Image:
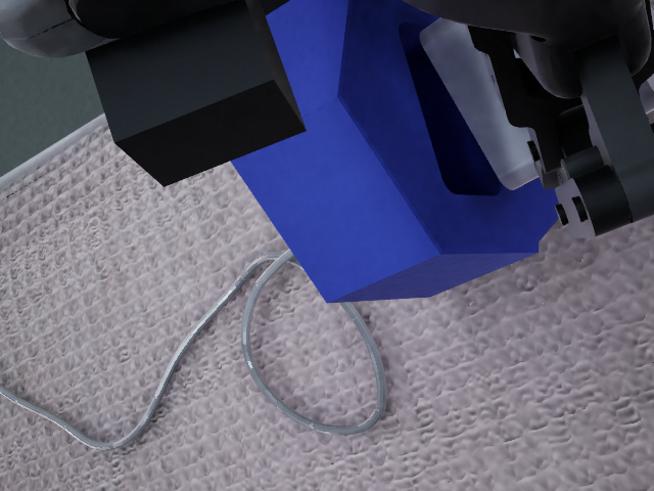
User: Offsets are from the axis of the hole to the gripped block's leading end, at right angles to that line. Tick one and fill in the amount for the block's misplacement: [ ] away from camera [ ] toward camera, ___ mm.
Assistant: Away from camera, 2.5 mm
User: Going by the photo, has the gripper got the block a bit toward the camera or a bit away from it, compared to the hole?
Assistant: A bit away from the camera, 2.5 mm.
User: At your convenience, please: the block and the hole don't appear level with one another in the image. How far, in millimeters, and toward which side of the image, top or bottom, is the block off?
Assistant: Toward the bottom, 2.7 mm
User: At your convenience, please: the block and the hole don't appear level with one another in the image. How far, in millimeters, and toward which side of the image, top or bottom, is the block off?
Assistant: Toward the bottom, 2.7 mm
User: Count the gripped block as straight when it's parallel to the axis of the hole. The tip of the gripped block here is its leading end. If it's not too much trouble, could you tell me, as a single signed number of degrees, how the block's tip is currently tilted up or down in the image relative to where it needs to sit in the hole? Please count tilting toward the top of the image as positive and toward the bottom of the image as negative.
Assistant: -5°
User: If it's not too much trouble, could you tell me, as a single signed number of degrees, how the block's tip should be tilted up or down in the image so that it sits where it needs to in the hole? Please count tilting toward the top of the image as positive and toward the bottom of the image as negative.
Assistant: +5°
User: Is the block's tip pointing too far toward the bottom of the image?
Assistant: Yes
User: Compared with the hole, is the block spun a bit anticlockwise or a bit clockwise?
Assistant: anticlockwise
